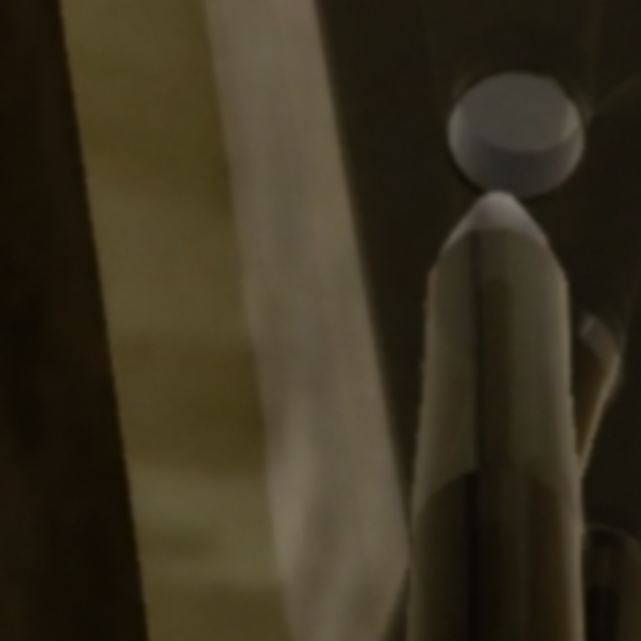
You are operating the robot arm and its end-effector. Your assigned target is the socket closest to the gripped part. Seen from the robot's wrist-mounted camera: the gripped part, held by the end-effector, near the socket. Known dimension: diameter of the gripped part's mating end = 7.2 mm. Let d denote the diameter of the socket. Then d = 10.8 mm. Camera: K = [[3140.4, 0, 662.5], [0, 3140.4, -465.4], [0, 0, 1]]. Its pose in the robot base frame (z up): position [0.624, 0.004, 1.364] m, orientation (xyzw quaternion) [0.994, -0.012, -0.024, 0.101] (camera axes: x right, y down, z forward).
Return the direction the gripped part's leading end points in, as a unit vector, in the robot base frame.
[-0.10, -0.03, -0.99]

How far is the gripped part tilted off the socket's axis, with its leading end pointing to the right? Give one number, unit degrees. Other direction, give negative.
-5

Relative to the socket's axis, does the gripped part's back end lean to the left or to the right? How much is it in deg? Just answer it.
5 degrees right

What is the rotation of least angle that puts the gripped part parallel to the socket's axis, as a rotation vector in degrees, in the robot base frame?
[2, -5, 0]

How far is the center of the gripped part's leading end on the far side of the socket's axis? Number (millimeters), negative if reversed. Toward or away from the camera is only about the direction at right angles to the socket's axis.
3.0

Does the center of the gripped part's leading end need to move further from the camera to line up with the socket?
no

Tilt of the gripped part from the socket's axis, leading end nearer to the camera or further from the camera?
further

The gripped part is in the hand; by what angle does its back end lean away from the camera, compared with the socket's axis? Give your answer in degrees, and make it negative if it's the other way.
-3

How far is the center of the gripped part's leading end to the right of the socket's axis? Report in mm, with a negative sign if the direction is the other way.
-0.1

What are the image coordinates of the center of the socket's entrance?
(515, 136)

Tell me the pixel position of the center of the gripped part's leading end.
(497, 210)

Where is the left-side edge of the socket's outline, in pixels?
(450, 121)

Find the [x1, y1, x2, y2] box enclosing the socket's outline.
[449, 73, 582, 199]

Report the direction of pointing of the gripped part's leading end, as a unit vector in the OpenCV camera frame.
[-0.05, -0.17, 0.98]

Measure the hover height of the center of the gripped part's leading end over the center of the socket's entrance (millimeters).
8.1

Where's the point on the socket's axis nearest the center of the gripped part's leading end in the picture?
(506, 176)

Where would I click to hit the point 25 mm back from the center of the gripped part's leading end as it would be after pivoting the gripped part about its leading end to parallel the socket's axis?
(463, 353)

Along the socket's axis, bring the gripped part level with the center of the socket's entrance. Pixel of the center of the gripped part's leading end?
(506, 169)
